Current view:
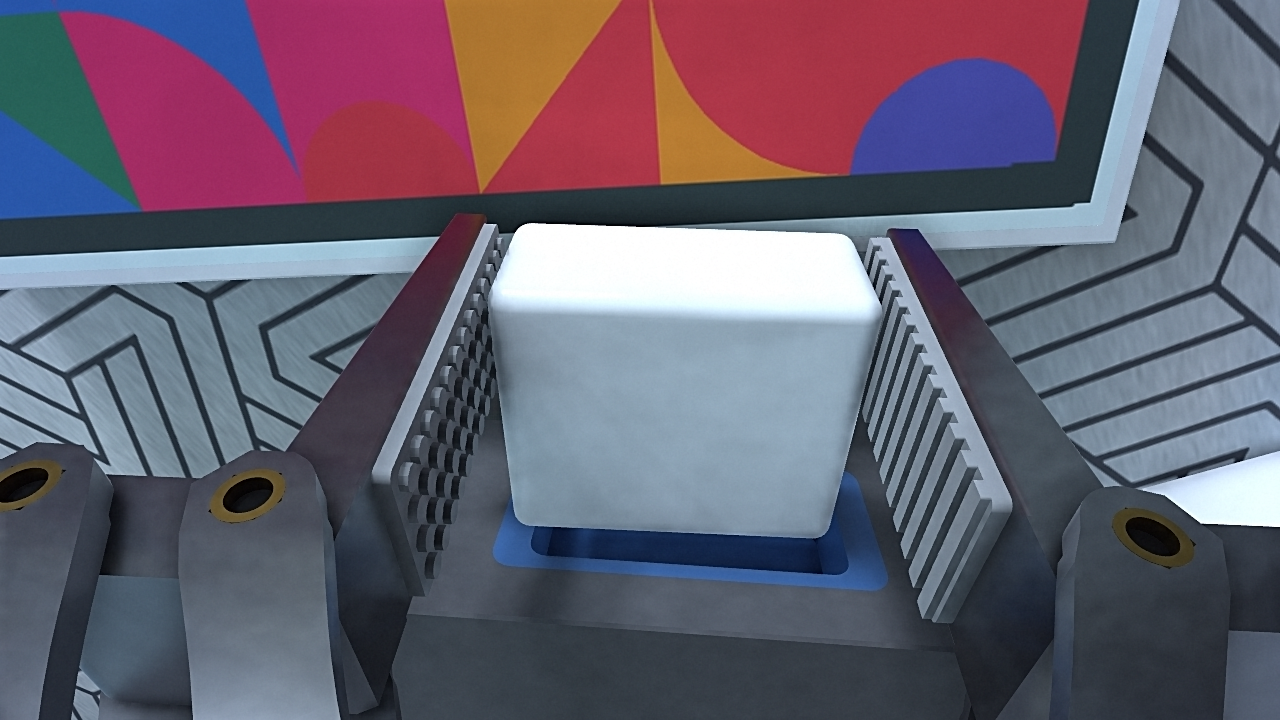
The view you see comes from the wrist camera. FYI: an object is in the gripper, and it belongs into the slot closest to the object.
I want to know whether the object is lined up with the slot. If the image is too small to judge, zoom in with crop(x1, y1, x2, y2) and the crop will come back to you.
crop(310, 0, 980, 670)
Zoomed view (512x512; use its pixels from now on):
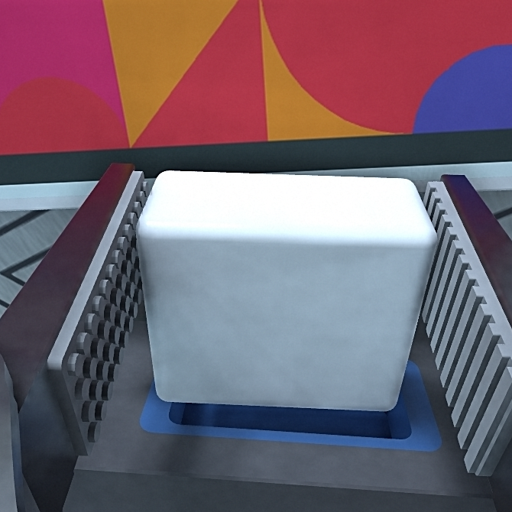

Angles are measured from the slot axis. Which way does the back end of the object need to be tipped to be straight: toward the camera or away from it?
The back end needs to be tipped away from the camera.

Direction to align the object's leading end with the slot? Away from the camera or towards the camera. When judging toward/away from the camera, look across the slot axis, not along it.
Away

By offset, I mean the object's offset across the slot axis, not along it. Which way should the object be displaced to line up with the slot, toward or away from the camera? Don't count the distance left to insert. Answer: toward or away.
away

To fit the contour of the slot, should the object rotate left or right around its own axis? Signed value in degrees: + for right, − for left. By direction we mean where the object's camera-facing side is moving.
-1

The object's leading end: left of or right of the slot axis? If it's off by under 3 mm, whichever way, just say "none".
Left

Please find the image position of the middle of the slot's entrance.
(289, 391)

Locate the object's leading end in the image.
(275, 372)

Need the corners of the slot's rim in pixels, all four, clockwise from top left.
(185, 351), (394, 364), (414, 440), (166, 423)

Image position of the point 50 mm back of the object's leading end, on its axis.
(285, 199)

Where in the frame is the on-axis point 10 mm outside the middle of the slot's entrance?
(291, 362)

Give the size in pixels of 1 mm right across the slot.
3.7

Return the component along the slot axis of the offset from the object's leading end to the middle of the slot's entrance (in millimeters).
8.2 mm

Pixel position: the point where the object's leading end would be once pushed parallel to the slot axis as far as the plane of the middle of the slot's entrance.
(274, 396)
